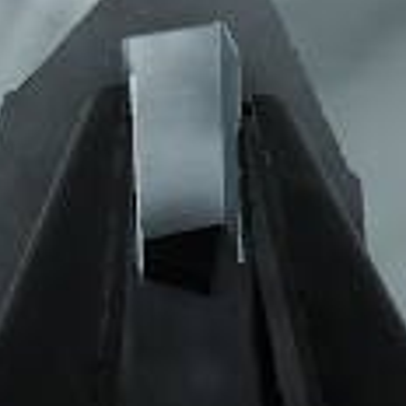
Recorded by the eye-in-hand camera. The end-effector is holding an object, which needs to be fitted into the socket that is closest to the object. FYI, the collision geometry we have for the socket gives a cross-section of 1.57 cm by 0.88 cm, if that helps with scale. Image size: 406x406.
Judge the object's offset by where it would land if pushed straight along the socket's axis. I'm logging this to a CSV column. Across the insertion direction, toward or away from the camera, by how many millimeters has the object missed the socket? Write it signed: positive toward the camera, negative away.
2.1
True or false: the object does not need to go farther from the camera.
False
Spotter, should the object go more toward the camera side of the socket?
No
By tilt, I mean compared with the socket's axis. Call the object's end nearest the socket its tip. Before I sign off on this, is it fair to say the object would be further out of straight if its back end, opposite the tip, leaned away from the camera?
Yes
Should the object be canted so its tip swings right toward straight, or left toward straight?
Left
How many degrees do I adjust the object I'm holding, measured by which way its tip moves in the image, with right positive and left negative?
-10.0°
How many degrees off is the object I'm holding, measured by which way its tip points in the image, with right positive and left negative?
10.0°
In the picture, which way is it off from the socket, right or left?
right
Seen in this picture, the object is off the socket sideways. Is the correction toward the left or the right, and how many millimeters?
Toward the left, 3.0 mm
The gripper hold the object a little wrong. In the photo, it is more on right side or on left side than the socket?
Right side
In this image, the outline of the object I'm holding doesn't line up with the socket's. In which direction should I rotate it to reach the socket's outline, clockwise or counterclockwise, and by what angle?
Clockwise, 21.9°.
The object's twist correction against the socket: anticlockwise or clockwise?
The twist correction is clockwise.
